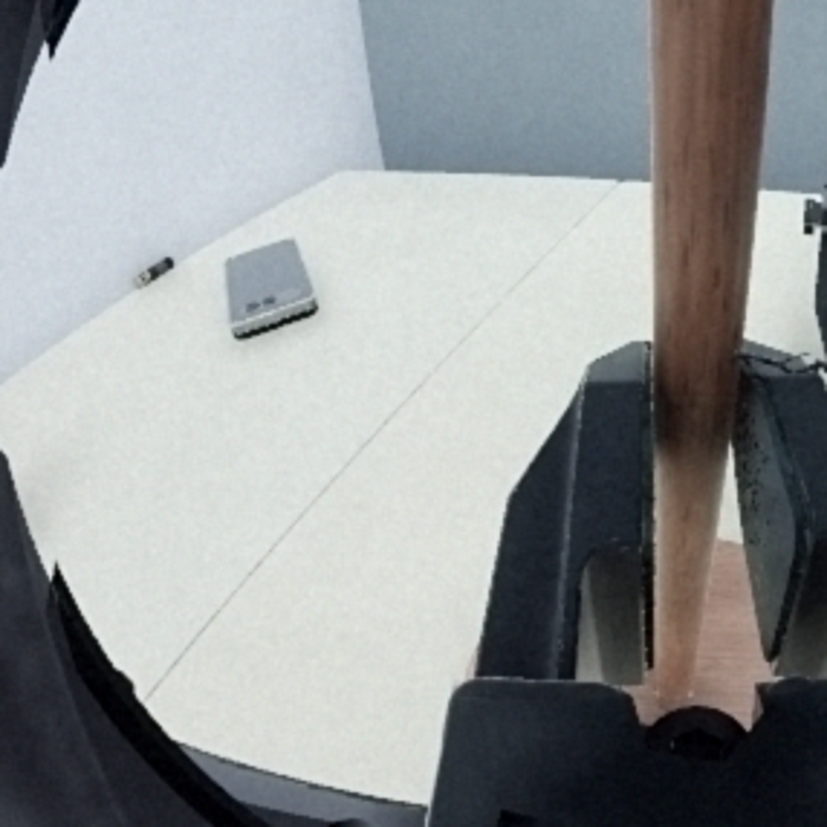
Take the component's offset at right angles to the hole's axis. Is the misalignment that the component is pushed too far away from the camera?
Yes

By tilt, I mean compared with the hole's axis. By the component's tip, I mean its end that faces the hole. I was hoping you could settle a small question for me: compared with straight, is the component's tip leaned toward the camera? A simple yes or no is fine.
No

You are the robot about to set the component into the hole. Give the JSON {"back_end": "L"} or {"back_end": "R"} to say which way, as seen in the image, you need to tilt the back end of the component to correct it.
{"back_end": "L"}

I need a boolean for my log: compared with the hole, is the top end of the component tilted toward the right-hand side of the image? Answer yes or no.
yes

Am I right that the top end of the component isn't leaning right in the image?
No
